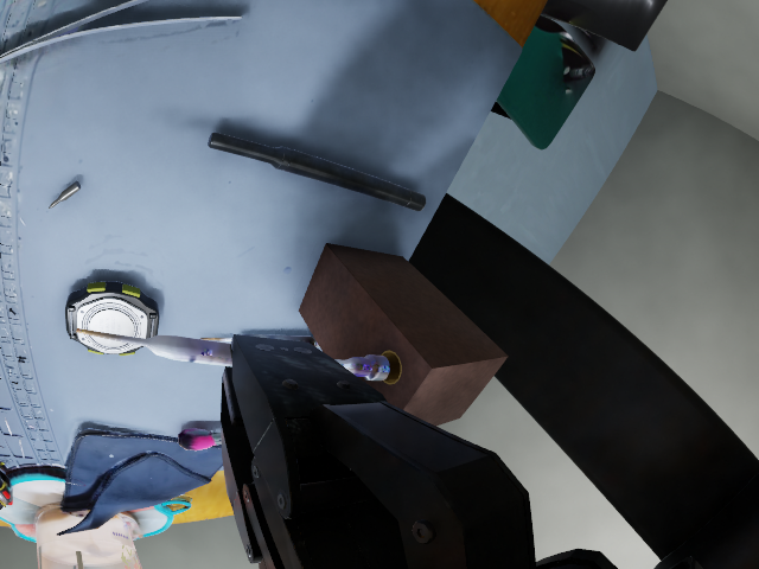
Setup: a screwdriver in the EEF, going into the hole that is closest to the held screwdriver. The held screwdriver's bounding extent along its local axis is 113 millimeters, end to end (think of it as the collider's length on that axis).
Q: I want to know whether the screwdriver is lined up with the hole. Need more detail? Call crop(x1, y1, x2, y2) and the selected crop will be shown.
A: crop(300, 300, 420, 420)
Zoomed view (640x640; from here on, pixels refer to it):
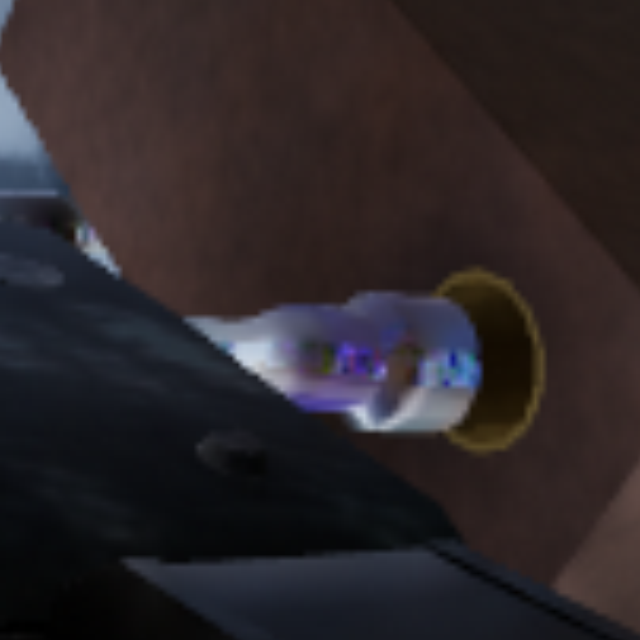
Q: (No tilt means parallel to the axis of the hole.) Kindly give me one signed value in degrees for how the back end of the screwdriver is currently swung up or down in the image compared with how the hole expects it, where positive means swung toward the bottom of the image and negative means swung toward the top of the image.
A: -7°
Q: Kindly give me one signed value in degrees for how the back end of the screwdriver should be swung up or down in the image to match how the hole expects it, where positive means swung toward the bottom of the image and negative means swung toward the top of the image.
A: +7°
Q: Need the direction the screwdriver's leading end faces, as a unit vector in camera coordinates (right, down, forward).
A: [0.77, 0.18, 0.61]
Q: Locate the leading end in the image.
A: (435, 365)
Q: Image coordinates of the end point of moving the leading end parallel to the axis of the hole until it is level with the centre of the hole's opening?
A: (459, 363)
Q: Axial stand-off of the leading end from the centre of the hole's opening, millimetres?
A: 2.5 mm
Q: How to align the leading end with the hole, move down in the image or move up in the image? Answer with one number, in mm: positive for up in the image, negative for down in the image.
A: 0.0
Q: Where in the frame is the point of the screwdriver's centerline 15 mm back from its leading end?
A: (274, 356)
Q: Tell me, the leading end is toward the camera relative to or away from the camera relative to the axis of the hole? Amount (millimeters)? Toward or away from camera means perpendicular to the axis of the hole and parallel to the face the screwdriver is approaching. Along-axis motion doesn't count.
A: away, 2.0 mm
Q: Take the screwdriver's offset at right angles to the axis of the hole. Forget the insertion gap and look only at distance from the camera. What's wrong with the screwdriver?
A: Too far from the camera.
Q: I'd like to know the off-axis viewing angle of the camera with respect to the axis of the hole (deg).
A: 47°
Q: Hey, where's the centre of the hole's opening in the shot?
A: (477, 361)
